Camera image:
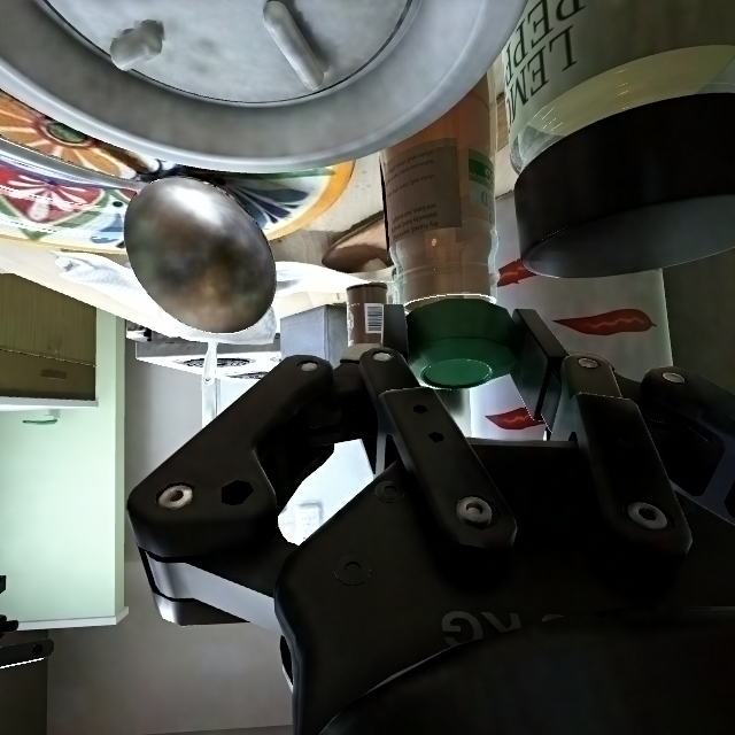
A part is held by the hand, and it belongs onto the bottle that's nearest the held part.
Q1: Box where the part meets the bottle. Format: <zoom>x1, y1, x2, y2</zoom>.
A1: <zoom>370, 250, 550, 430</zoom>
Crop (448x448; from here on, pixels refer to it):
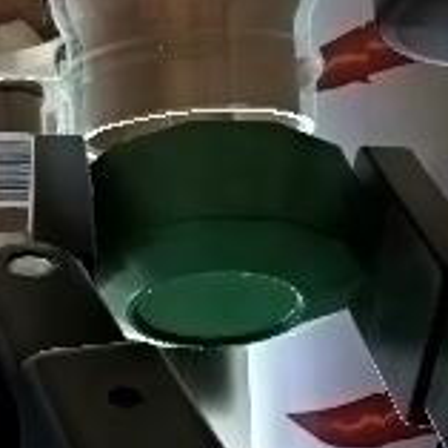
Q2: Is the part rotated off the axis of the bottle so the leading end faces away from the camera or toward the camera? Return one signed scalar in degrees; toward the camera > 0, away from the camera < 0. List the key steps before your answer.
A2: If it were straight, the part would be seen about 81° from end-on
It's seen about 59° from end-on
Its rear end leans 81 - 59 = 22° toward the camera, so its leading end points away from the camera
Final answer: -22
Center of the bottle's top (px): (192, 139)
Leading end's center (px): (209, 200)
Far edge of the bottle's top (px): (194, 162)
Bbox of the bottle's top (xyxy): [71, 108, 318, 164]
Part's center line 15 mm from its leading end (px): (215, 295)
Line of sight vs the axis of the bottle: 78°
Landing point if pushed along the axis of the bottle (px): (205, 137)
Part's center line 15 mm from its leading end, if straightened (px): (216, 305)
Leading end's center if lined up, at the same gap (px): (196, 201)
